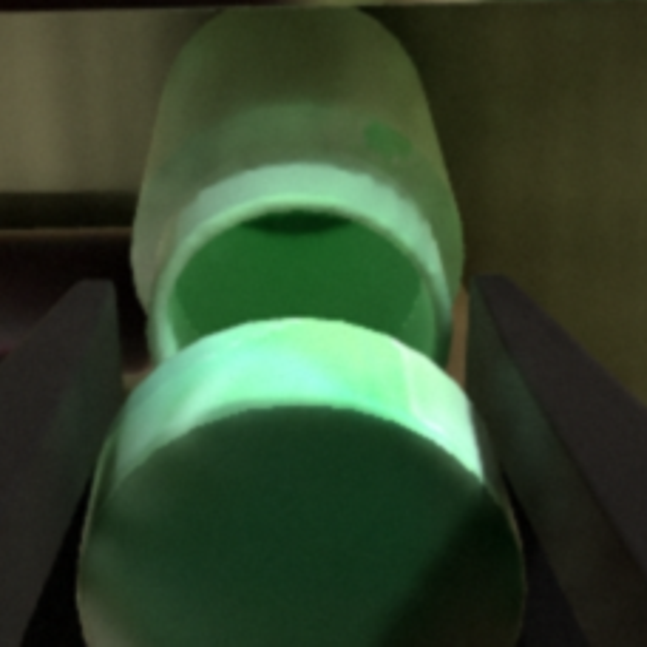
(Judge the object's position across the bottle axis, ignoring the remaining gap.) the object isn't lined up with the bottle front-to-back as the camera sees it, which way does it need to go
forward, toward the camera

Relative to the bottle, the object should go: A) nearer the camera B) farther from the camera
A

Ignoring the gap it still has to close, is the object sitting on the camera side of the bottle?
No
